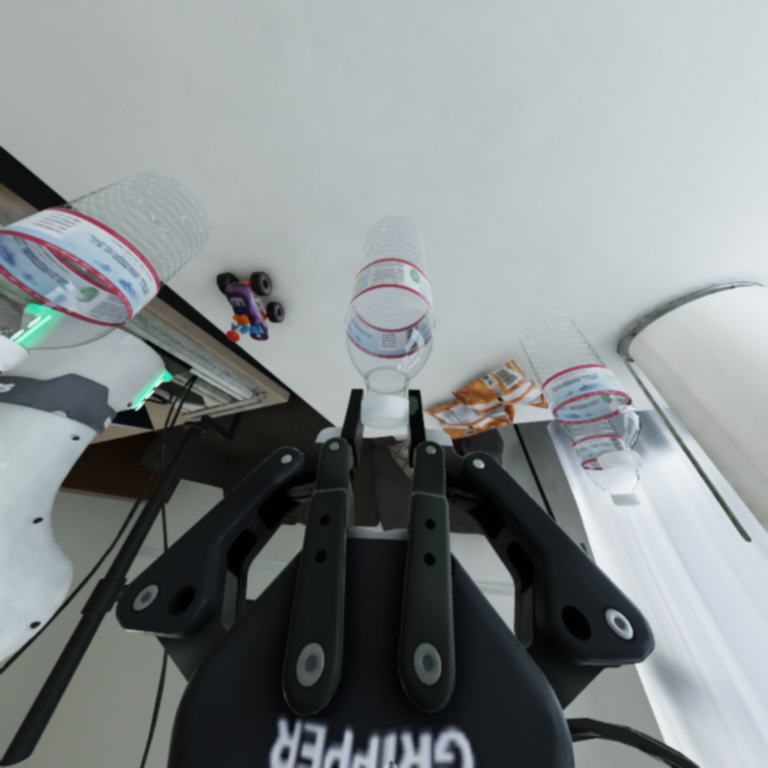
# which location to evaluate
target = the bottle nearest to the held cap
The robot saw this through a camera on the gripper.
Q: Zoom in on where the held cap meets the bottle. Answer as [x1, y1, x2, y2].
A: [330, 350, 430, 450]
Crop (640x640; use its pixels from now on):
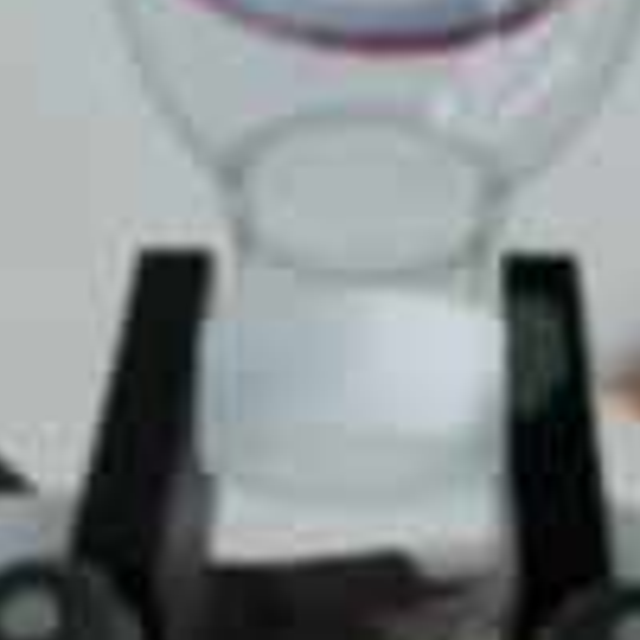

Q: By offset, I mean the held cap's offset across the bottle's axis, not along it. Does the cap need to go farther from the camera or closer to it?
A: Closer to the camera, by 2 mm.

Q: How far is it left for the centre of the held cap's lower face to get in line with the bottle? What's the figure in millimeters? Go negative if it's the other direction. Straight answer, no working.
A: 0

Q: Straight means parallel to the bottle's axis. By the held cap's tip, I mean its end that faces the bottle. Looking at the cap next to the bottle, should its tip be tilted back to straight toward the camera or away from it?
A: Its tip should be tilted back away from the camera.

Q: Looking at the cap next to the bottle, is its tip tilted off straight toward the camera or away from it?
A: Its tip is tilted off toward the camera.
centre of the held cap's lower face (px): [356, 343]
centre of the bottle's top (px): [358, 298]
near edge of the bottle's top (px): [361, 225]
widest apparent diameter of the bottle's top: 253 px
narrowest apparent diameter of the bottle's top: 136 px
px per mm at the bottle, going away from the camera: 6.0
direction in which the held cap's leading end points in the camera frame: [0.04, -0.91, 0.41]
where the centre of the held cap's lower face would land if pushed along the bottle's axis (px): [358, 312]
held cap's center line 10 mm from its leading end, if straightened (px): [351, 445]
